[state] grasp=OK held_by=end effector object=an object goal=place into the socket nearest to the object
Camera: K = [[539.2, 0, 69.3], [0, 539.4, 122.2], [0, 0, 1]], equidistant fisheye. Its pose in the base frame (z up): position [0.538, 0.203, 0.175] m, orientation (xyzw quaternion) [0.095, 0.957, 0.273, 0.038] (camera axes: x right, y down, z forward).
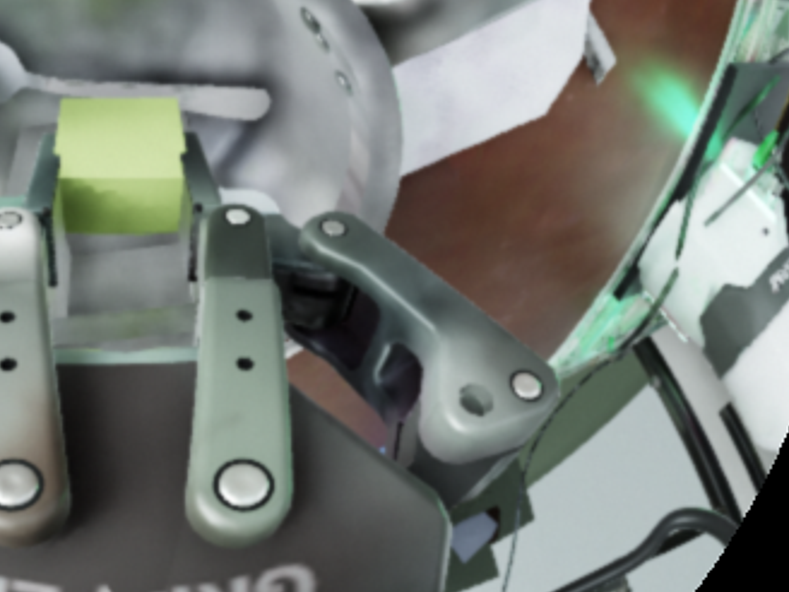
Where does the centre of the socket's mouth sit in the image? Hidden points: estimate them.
(121, 259)

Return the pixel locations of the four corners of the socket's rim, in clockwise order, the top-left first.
(61, 222), (180, 207), (194, 302), (52, 318)

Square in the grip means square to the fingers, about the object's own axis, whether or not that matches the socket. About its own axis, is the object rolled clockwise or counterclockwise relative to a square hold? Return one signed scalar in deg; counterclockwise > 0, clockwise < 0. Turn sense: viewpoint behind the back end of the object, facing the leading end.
0

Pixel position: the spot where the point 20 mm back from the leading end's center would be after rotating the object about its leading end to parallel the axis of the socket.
(108, 142)

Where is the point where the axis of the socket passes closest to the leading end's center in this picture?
(118, 247)

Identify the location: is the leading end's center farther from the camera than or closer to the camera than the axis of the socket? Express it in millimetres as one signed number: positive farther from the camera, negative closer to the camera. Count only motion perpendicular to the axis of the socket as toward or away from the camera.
+18

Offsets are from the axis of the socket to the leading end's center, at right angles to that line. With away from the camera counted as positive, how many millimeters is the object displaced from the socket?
18 mm

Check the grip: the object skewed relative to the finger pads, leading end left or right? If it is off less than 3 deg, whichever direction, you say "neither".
neither

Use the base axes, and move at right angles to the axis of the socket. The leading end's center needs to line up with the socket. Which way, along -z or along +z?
+z

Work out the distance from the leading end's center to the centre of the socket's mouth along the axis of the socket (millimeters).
5 mm

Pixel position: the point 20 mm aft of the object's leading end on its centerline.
(120, 145)

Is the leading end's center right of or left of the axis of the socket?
Right

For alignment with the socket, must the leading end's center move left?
Yes

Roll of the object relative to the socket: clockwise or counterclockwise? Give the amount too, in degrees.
Clockwise, 1 deg

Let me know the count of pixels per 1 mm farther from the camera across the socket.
2.8

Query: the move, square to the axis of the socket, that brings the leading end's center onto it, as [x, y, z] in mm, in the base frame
[1.1, 0.0, 18.4]

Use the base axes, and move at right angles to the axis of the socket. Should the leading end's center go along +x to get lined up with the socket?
Yes

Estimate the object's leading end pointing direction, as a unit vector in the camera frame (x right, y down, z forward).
[0.05, 0.80, 0.60]

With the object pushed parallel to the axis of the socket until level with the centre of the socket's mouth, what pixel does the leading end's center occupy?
(122, 212)

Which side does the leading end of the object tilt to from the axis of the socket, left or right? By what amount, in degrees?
Left, 8 deg

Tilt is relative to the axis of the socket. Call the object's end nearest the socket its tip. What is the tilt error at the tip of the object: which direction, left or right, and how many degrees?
Left, 8°

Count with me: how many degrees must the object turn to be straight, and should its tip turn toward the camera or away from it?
6 degrees, toward the camera.

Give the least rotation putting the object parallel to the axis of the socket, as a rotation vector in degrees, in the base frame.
[5, 0, 9]

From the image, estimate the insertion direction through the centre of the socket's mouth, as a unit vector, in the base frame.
[0.00, 1.00, 0.00]

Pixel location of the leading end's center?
(119, 200)
